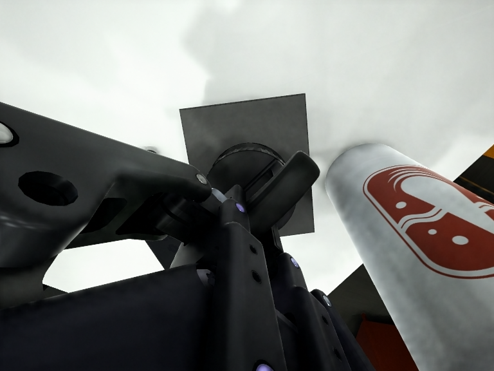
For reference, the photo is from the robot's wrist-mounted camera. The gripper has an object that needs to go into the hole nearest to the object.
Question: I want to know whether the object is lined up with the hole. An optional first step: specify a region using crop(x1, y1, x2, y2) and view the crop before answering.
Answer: crop(180, 130, 320, 270)
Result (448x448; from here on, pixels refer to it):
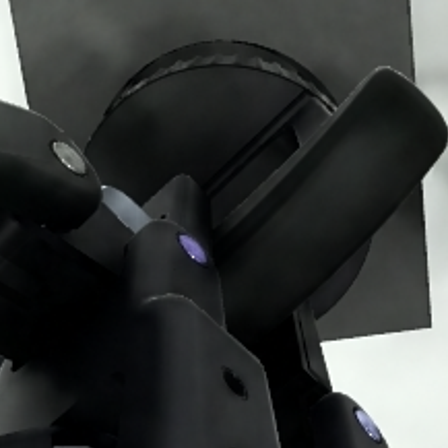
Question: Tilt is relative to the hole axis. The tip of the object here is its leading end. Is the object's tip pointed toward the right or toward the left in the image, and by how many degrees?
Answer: Toward the right, 5°
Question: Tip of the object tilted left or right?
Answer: Right
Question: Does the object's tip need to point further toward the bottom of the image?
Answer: Yes
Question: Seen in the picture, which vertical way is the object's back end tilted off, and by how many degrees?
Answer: Down, 7°
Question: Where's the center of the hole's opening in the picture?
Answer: (224, 175)
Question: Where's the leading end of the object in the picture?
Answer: (225, 186)
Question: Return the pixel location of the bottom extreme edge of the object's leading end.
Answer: (225, 304)
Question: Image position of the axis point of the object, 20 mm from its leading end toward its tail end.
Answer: (222, 213)
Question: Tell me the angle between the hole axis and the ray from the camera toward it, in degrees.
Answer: 11
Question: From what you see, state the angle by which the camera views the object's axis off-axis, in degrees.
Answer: 18
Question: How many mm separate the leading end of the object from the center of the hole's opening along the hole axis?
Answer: Hard to tell from nearly end-on: about 5 to 24 mm. A look from the side would settle it.
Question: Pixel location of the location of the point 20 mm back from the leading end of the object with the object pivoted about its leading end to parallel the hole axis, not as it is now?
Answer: (229, 203)
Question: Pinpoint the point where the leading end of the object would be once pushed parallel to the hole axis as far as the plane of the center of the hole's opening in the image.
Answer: (223, 178)
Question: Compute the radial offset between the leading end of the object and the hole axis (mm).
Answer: 0.8
